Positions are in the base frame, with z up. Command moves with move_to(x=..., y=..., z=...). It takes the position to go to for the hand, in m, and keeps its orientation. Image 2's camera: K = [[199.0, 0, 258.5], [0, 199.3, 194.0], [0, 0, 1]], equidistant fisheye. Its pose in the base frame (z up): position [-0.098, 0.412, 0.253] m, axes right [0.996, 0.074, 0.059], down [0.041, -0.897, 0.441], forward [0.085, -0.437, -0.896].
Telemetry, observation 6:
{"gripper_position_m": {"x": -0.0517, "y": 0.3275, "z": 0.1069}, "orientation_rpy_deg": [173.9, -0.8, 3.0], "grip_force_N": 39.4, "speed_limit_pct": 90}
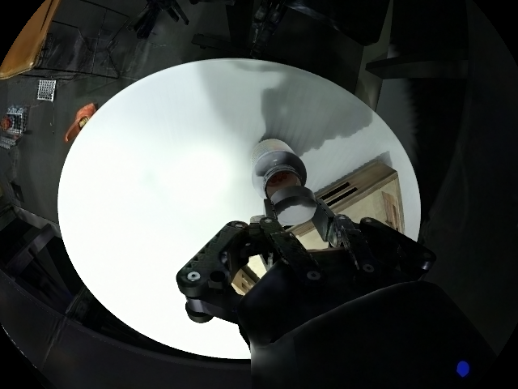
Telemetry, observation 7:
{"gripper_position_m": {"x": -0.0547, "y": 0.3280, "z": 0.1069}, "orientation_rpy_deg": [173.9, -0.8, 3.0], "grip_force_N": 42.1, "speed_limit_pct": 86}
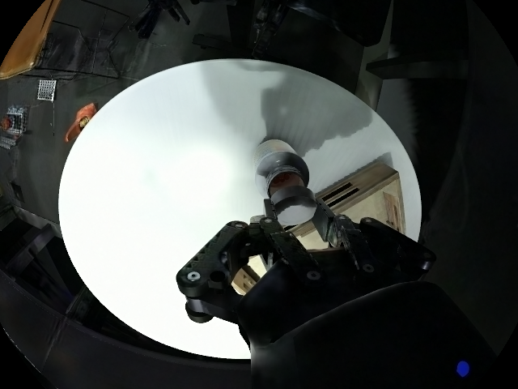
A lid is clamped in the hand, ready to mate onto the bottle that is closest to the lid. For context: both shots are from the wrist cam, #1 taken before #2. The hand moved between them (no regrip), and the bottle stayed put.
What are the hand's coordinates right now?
{"x": -0.0547, "y": 0.3280, "z": 0.1069}
